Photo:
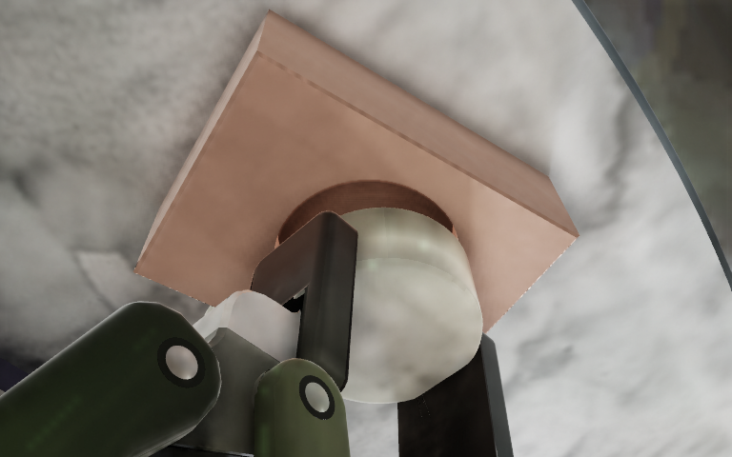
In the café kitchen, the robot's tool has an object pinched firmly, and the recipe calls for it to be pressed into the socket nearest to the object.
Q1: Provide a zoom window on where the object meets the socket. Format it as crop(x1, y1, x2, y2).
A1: crop(240, 60, 600, 420)
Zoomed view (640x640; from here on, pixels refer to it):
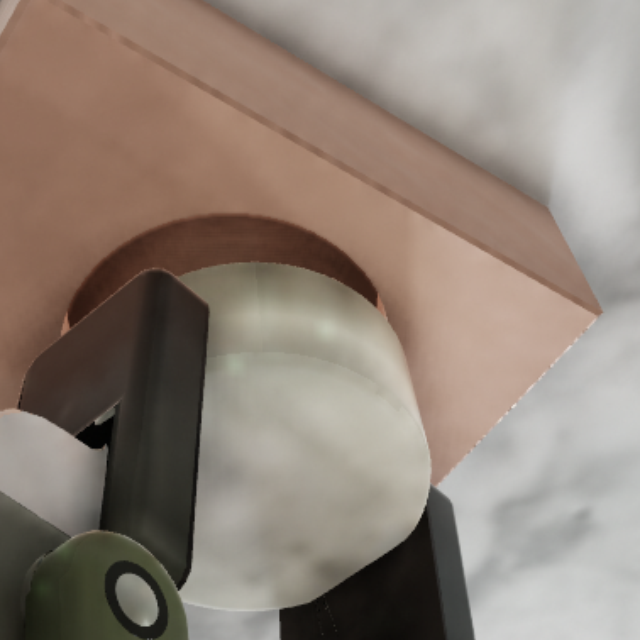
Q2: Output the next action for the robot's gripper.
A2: Move the object 2.2 mm left and 4.4 mm toward the camera. Then slide it straight in.
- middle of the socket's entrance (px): (225, 356)
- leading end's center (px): (248, 395)
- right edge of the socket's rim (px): (390, 344)
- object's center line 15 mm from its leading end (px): (255, 487)
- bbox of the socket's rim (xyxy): [60, 213, 389, 480]
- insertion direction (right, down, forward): [-0.04, -0.55, 0.83]
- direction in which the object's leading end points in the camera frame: [-0.04, -0.57, 0.82]
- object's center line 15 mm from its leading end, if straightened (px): (255, 485)
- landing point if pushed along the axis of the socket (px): (247, 385)
